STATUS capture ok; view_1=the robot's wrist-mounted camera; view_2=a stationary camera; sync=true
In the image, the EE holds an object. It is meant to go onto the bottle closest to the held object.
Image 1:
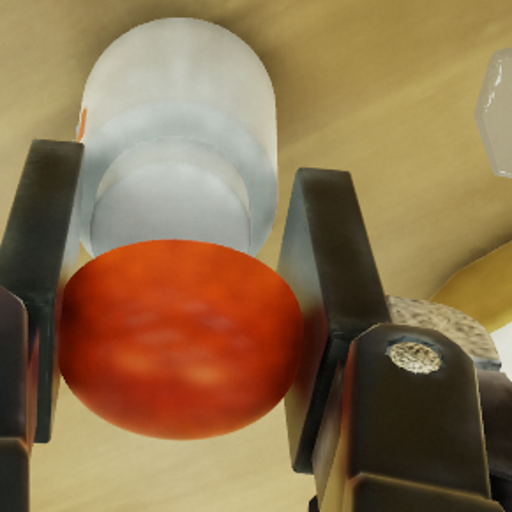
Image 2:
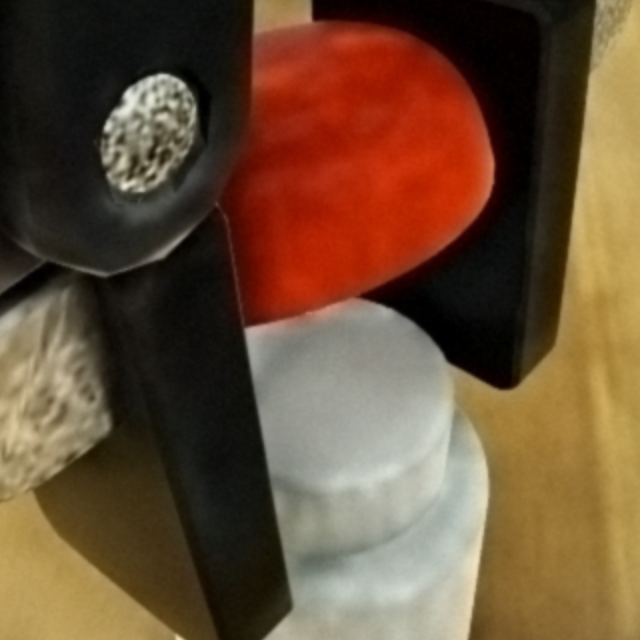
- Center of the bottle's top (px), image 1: [169, 239]
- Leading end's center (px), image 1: [178, 320]
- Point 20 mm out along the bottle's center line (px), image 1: [164, 315]
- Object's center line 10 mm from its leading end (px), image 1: [174, 388]
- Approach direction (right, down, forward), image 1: [0.07, -0.51, 0.86]
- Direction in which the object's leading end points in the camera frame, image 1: [0.08, -0.77, 0.63]
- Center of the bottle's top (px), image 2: [323, 380]
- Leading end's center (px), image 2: [287, 215]
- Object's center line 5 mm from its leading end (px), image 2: [267, 151]
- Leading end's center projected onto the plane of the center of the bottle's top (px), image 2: [289, 379]
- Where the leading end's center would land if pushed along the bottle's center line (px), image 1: [181, 254]
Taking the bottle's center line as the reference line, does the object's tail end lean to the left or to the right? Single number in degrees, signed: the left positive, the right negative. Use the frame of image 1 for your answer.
0
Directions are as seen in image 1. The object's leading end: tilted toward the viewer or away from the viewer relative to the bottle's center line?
Toward
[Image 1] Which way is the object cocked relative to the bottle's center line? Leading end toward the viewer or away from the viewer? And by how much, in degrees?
20° toward
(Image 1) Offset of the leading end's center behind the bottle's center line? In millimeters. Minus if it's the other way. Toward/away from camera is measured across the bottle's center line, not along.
2.2
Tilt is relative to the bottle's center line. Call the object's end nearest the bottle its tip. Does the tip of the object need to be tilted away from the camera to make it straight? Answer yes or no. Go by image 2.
yes
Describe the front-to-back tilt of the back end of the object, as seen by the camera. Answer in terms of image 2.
Leaning away from the camera
